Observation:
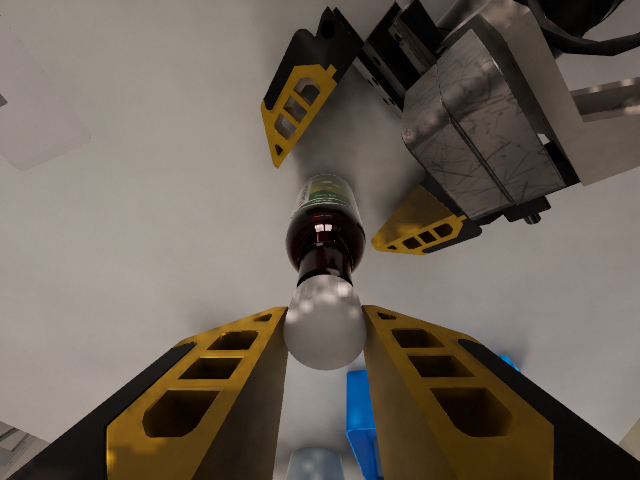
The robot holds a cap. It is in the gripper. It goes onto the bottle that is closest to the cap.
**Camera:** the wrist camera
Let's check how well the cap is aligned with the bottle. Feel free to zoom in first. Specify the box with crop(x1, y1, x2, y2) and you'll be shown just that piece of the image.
crop(240, 260, 410, 430)
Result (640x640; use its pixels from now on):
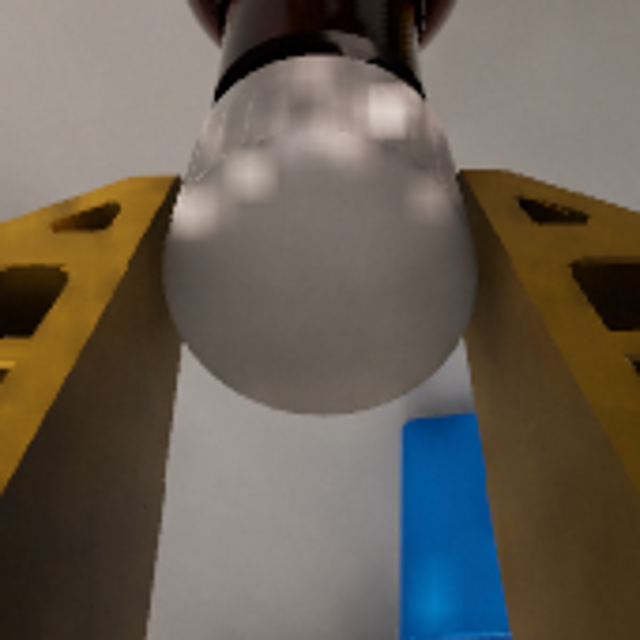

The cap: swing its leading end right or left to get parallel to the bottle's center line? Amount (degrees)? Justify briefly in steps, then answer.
Leading end at (321, 177)
20 mm back along its center line: (318, 288)
If it were straight, that would be at (320, 341)
The difference has a component of 2.4 px left
At about 10.86 px/mm, that's 2.4 / 10.86 = 0.2 mm
Its rear end leans asin(0.2 / 20) = 1° that way, so its leading end points right
So: left, 1°

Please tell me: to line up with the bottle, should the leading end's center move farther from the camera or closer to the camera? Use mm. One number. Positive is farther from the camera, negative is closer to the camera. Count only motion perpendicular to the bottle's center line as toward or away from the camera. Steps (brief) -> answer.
Leading end at (321, 177), bottle at (319, 115)
Gap along the axis ≈ 7.2 mm
Pushed straight on, it lands at (322, 132)
Its miss has a component of 16.6 px farther from the camera
Scale that way ≈ 6.15 px/mm
Offset = 16.6 / 6.15 = 2.7 mm
So: -2.7

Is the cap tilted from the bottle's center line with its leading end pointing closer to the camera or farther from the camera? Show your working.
If it were straight, the cap would be seen about 47° from end-on
It's seen about 29° from end-on
Its rear end leans 47 - 29 = 18° closer to the camera, so its leading end points farther from the camera
So: farther

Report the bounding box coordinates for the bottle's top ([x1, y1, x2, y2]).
[212, 30, 426, 190]

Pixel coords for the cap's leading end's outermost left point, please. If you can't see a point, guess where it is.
(191, 175)

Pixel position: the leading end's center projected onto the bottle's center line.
(319, 160)
